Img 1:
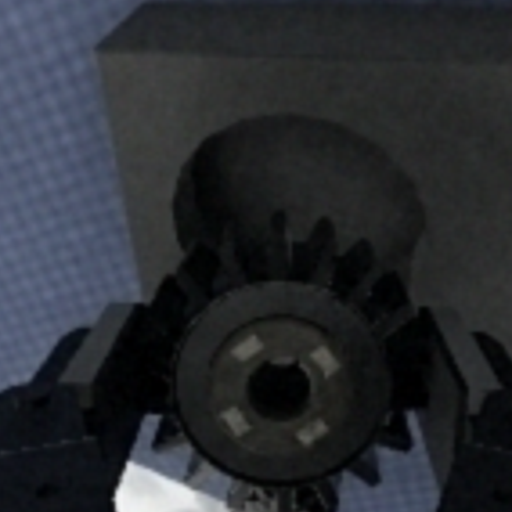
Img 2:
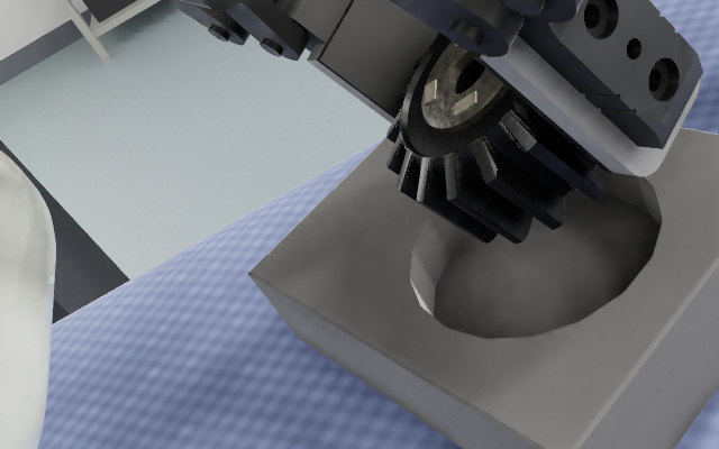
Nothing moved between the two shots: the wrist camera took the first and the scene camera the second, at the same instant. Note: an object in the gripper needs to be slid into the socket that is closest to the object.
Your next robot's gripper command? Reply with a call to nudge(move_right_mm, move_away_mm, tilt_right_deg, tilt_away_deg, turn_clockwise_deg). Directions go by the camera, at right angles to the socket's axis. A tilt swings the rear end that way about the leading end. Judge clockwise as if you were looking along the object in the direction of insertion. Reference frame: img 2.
nudge(-11.0, -8.4, 24, 4, 0)
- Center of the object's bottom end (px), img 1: (282, 339)
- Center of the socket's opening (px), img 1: (296, 230)
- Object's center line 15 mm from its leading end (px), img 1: (281, 371)
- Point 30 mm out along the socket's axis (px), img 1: (264, 328)
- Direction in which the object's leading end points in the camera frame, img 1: [0.00, -0.19, 0.98]
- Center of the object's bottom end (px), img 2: (543, 128)
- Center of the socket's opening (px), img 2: (527, 235)
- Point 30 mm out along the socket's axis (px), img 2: (478, 126)
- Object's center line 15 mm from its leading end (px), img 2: (493, 89)
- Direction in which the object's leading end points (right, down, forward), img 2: [0.75, 0.44, 0.50]
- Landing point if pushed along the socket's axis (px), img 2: (567, 191)
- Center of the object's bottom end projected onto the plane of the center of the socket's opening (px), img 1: (298, 283)
